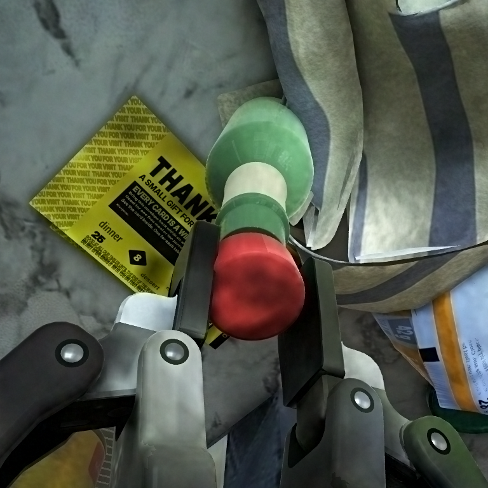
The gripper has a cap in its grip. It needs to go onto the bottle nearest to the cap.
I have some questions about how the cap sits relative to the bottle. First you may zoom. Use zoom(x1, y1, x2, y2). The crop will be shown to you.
zoom(160, 190, 310, 340)
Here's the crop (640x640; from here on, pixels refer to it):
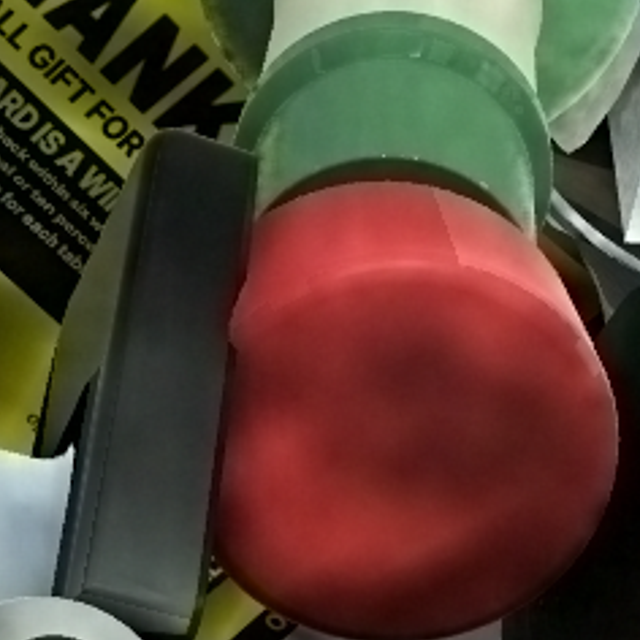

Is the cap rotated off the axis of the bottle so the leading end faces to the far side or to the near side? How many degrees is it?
5 deg to the far side

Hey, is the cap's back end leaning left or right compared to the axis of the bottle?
Right

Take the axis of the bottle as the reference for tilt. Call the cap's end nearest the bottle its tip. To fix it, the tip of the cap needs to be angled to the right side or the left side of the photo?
It needs to be angled to the right side.

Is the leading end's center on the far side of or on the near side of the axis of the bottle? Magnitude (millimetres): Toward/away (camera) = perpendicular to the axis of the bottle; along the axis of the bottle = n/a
0.3 mm to the near side
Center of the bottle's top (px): [385, 295]
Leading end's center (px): [379, 368]
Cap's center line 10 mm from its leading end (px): [396, 441]
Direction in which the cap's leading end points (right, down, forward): [-0.09, -0.37, 0.92]
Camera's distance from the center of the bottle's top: 14.3 cm

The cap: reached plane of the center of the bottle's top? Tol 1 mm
No
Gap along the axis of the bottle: 10.3 mm
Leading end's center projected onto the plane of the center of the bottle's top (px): [381, 291]
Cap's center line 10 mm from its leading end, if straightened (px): [376, 454]
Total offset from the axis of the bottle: 0.4 mm
